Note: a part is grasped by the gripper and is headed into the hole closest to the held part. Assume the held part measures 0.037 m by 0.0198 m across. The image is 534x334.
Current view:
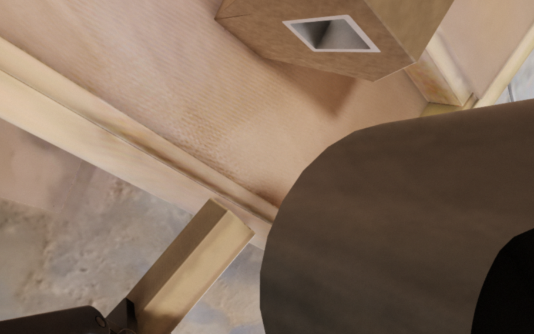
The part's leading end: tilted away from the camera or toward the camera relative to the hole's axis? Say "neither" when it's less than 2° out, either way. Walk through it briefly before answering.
If it were straight, the part would be seen about 97° from end-on
It's seen about 88° from end-on
Its rear end leans 97 - 88 = 9° toward the camera, so its leading end points away from the camera
Answer: away
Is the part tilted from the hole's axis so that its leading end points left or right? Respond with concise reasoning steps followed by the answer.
Leading end at (231, 214)
50 mm back along its center line: (171, 284)
If it were straight, that would be at (189, 291)
The difference has a component of 18.8 px left
At about 1.82 px/mm, that's 18.8 / 1.82 = 10.3 mm
Its rear end leans asin(10.3 / 50) = 12° that way, so its leading end points right
Answer: right
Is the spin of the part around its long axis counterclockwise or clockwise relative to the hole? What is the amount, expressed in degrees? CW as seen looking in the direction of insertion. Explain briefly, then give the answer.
Across its leading end, its midline runs from (218, 202) to (244, 225)
Matched to the hole, that would run from (220, 203) to (242, 223)
So it's rolled about 16° counterclockwise
Answer: counterclockwise, 16°
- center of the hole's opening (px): (328, 35)
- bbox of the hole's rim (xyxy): [289, 18, 371, 49]
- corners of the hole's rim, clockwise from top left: (289, 23), (344, 18), (371, 49), (315, 49)
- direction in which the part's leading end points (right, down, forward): [0.65, -0.76, -0.02]
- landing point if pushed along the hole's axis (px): (330, 32)
